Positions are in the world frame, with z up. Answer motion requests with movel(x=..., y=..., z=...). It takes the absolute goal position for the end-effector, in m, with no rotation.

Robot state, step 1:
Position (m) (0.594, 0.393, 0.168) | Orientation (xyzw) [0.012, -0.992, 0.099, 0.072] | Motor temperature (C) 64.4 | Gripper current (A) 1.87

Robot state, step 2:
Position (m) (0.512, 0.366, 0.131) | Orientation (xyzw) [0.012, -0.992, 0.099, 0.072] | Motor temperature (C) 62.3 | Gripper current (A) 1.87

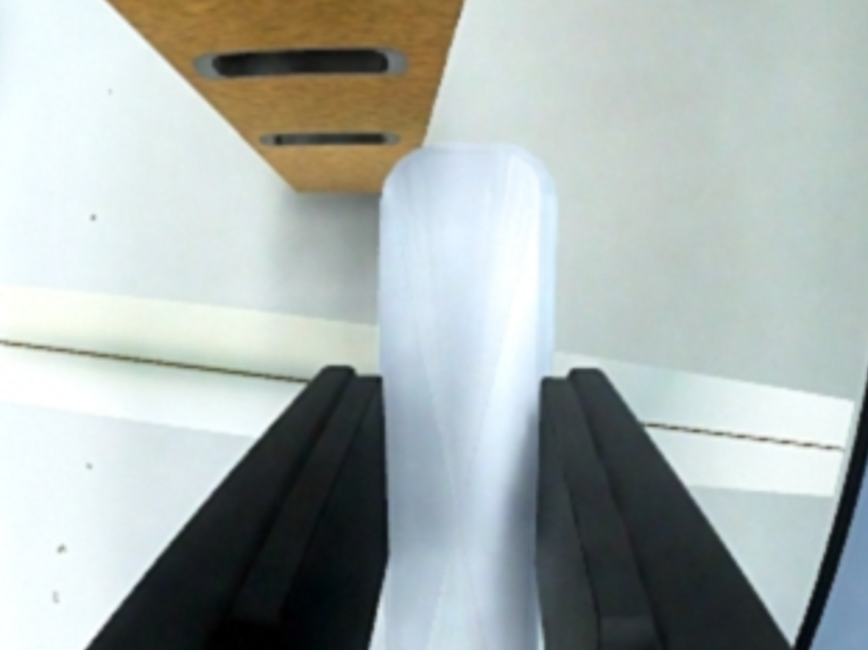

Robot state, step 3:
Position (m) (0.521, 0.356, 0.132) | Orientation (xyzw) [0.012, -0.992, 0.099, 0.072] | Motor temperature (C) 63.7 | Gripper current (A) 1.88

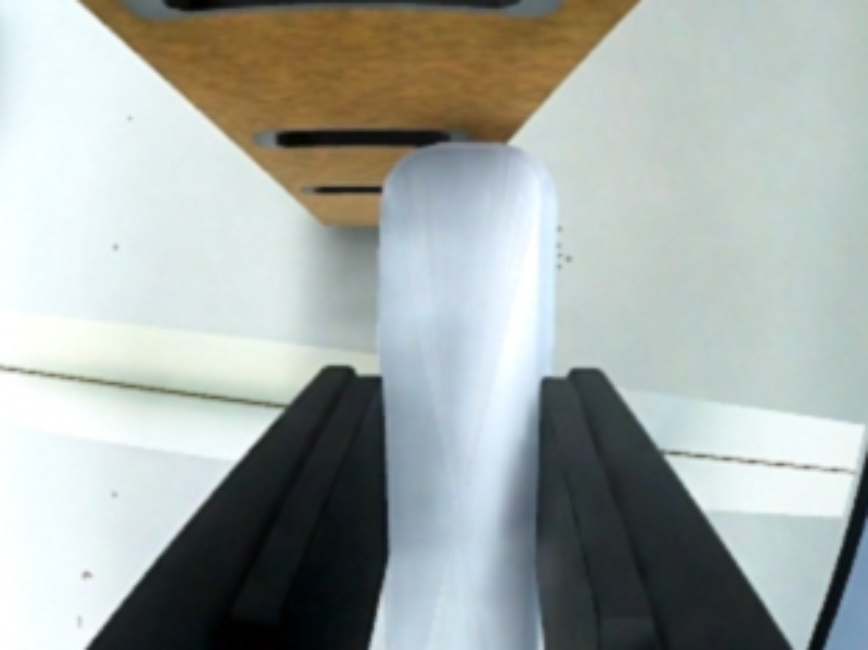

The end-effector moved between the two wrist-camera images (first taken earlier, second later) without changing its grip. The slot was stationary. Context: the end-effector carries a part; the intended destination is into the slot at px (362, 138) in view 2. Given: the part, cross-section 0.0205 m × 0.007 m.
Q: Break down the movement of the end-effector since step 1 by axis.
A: (-0.073, -0.037, -0.036)
